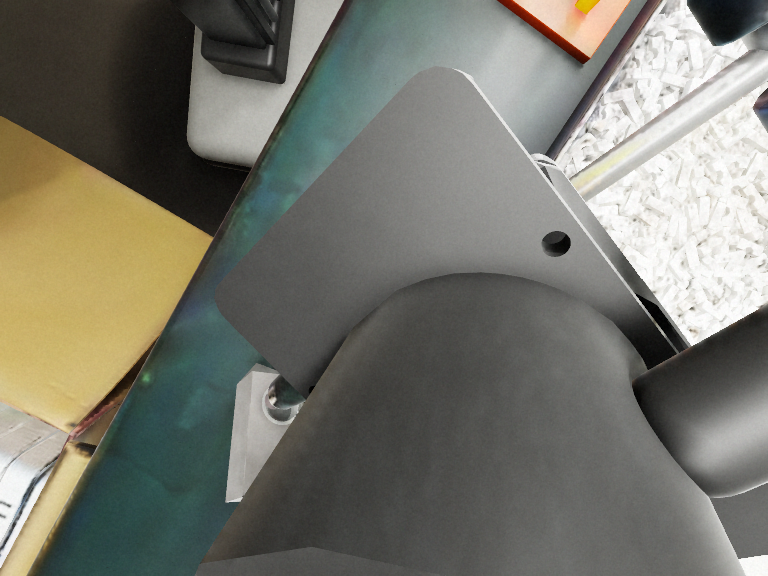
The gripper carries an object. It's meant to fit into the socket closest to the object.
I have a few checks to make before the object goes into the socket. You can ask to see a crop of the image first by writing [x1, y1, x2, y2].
[210, 350, 310, 450]
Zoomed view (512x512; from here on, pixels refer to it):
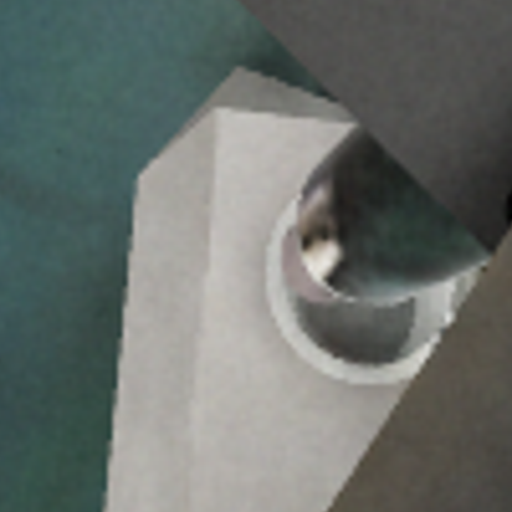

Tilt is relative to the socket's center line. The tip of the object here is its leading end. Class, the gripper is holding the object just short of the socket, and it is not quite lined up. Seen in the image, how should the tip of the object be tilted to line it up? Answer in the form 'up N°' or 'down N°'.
up 9°

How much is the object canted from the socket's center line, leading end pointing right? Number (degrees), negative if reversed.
-10

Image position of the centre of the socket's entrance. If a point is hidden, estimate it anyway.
[370, 273]

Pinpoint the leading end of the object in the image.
[314, 264]

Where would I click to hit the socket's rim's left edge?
[284, 256]

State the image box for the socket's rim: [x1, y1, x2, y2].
[282, 184, 453, 366]

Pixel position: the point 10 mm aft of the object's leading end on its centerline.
[366, 228]

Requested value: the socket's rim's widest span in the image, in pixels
183 px

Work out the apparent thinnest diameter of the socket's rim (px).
170 px

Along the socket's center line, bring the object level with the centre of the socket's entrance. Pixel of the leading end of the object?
[303, 271]
